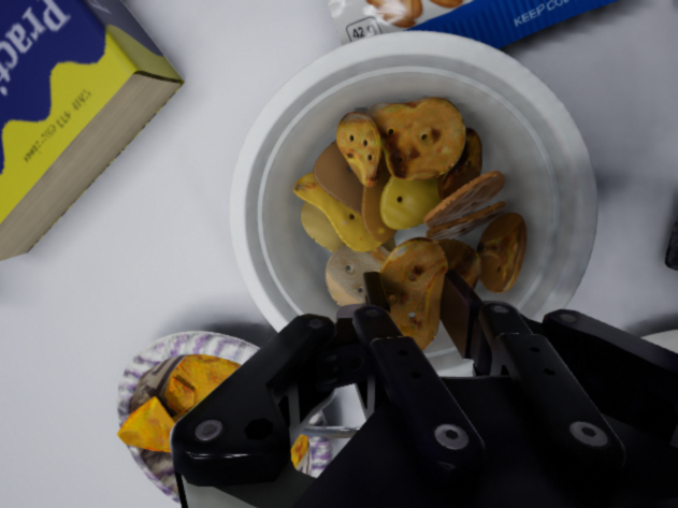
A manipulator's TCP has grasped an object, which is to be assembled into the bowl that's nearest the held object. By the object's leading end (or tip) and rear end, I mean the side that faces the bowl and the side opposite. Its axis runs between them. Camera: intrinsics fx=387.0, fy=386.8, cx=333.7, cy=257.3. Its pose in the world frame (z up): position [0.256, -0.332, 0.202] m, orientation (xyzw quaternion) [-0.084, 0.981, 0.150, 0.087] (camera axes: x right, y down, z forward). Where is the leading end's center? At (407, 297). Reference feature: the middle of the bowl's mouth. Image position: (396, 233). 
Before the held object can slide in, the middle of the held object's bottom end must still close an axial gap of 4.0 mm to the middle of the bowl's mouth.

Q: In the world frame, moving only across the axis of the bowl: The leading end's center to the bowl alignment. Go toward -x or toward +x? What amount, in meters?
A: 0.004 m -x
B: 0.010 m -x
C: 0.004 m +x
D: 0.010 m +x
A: D
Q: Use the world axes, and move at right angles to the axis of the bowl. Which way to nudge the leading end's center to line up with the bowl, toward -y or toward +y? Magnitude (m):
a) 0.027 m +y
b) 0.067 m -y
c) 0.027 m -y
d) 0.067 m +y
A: c
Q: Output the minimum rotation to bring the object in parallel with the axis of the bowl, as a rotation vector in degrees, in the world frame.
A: [4, 7, 0]
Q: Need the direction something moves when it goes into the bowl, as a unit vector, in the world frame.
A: [0.00, 0.00, -1.00]
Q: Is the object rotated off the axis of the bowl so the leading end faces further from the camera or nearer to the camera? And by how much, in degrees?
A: Nearer, 5 deg
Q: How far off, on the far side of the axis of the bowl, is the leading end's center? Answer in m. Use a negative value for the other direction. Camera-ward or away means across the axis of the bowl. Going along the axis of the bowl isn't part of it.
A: 0.028
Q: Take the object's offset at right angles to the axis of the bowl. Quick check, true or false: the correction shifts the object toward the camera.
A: True
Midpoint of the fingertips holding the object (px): (406, 289)
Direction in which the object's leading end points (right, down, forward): [0.09, -0.37, 0.93]
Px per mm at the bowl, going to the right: 2.3
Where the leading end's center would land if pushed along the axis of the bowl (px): (407, 294)
